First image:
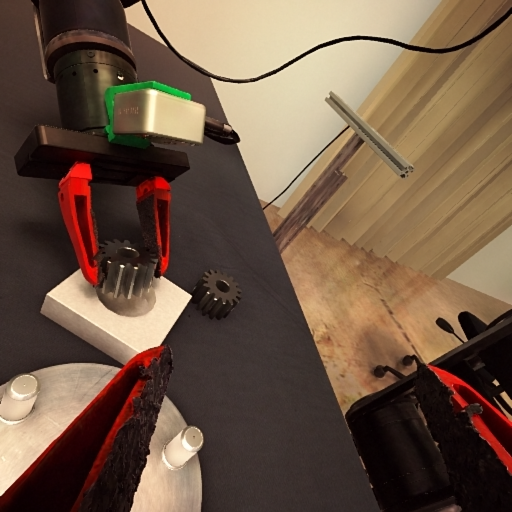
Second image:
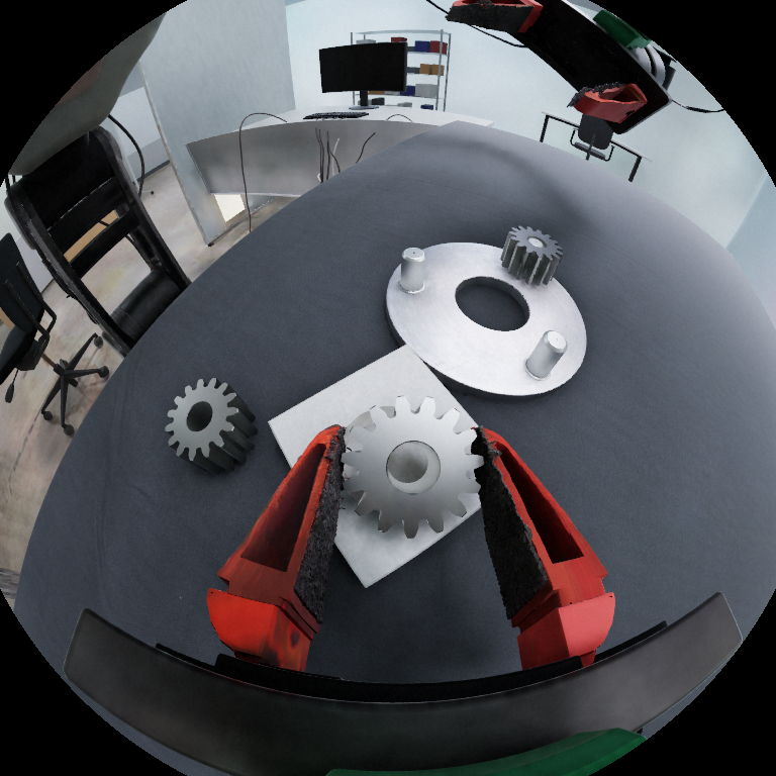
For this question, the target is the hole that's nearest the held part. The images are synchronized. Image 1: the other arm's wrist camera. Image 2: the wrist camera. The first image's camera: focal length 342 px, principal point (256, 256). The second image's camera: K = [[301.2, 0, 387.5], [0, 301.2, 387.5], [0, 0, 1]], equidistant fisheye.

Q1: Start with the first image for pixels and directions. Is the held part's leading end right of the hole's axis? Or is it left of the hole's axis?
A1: left
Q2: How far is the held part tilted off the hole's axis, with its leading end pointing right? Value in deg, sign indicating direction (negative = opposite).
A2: 13
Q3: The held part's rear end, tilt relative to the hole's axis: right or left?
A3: left
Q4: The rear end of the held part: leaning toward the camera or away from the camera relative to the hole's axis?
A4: away
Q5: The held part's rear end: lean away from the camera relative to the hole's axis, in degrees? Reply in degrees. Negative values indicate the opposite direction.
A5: 14
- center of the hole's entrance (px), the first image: (127, 292)
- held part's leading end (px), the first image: (121, 282)
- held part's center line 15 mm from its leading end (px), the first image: (125, 265)
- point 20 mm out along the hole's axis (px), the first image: (136, 275)
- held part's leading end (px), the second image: (407, 462)
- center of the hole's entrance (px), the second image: (391, 456)
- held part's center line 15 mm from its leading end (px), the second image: (410, 465)
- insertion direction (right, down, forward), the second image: [-0.01, 0.50, 0.87]
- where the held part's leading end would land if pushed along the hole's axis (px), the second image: (406, 467)
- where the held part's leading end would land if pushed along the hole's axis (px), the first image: (117, 288)
